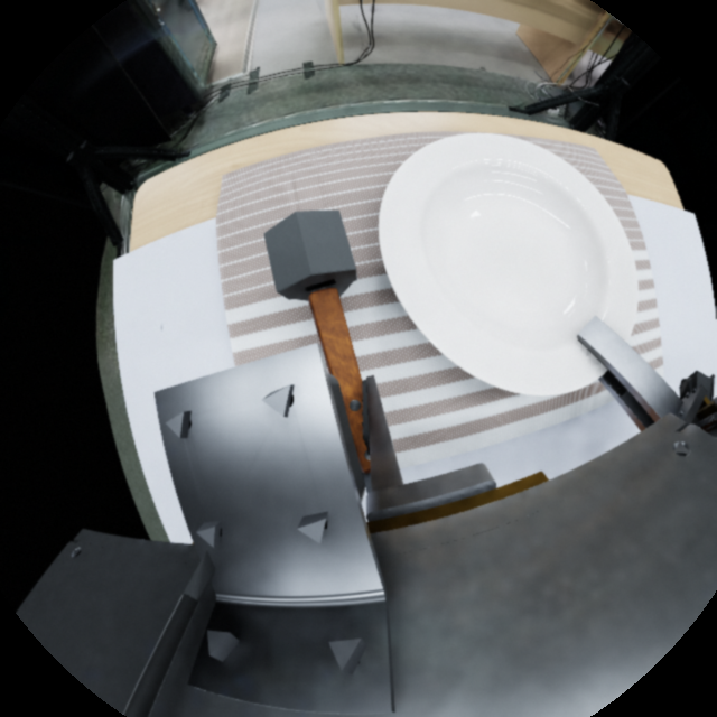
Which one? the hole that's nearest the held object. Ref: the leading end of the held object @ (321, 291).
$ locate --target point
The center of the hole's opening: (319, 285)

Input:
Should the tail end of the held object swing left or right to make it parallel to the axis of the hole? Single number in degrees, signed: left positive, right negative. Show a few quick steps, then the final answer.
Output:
Leading end at (321, 291)
50 mm back along its center line: (347, 384)
If it were straight, that would be at (346, 384)
The difference has a component of 1.2 px right
At about 1.95 px/mm, that's 1.2 / 1.95 = 0.6 mm
Its tail end leans asin(0.6 / 50) = 1° that way, so its leading end points left
Answer: 1
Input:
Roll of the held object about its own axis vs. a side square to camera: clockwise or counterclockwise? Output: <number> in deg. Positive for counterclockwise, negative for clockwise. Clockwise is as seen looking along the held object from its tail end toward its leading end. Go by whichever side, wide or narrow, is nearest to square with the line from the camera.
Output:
-3
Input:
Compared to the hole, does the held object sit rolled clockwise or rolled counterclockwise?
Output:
clockwise
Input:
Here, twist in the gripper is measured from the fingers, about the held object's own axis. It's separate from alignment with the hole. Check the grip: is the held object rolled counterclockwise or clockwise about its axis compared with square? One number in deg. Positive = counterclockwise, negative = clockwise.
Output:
-11
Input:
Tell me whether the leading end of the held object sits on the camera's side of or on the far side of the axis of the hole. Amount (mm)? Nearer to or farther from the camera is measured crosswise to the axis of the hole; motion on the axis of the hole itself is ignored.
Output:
Hard to tell from this view: somewhere between 7.0 mm to the camera's side and 4.0 mm to the far side. I'd look again from closer, or from another side.
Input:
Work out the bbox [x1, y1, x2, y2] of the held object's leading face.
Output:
[307, 285, 335, 296]
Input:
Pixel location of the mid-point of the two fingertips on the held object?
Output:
(354, 402)
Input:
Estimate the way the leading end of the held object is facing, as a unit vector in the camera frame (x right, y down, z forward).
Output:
[-0.28, -0.96, -0.01]
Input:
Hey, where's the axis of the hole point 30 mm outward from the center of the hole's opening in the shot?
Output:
(334, 341)
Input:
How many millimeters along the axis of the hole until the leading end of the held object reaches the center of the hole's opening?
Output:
2.7 mm
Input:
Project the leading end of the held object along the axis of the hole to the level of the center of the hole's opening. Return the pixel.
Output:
(320, 286)
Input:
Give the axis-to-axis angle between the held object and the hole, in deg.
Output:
2
